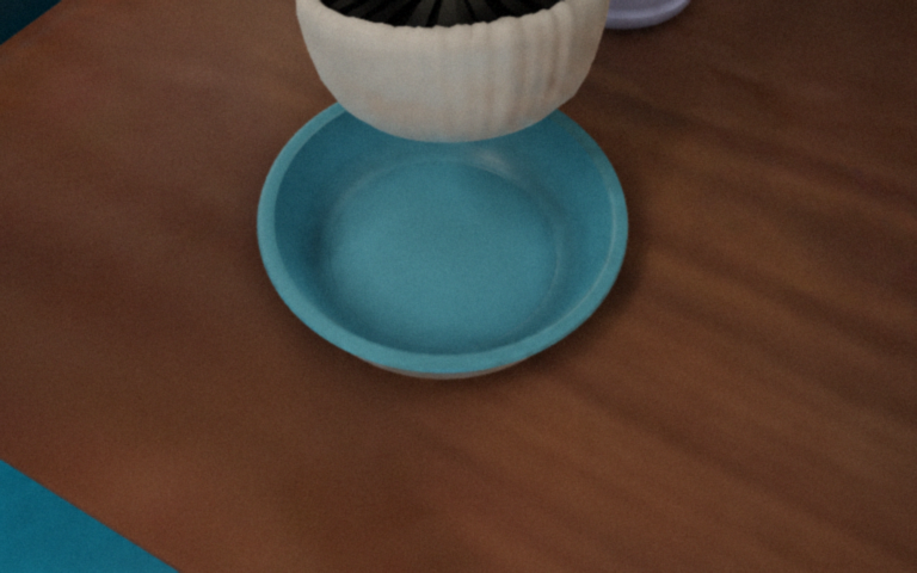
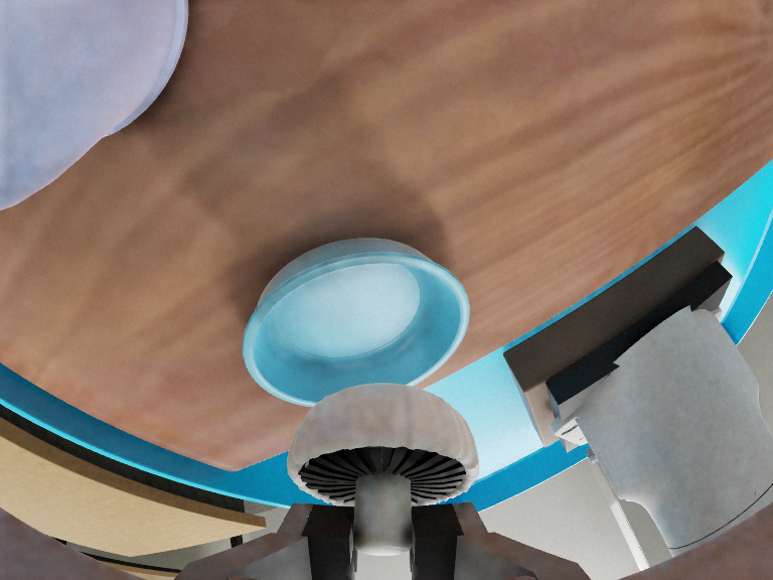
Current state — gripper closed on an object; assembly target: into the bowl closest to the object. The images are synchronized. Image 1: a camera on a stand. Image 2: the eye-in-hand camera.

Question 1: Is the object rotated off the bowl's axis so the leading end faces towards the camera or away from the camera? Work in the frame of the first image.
Towards
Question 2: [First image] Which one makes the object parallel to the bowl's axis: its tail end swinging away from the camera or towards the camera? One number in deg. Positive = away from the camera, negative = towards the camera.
-16
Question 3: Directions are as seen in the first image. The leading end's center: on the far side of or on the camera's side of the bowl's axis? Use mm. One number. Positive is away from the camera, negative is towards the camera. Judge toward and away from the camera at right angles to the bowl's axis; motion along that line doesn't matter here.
+2
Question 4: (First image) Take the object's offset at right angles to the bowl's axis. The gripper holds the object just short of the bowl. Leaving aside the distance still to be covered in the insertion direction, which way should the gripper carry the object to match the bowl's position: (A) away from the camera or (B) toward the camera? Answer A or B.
B
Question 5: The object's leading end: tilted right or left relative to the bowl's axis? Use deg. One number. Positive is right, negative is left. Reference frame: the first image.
+5
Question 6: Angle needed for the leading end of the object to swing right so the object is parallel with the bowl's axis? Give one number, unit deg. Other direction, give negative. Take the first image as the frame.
-5
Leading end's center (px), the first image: (458, 93)
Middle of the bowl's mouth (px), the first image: (443, 201)
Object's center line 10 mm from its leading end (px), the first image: (454, 32)
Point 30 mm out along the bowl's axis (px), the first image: (445, 81)
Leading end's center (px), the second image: (383, 418)
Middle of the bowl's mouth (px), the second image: (361, 349)
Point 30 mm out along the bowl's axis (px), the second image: (387, 435)
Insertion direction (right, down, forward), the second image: [-0.26, -0.67, 0.69]
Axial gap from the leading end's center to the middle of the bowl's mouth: 26 mm
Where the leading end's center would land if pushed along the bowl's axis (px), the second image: (361, 343)
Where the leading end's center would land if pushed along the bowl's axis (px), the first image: (454, 195)
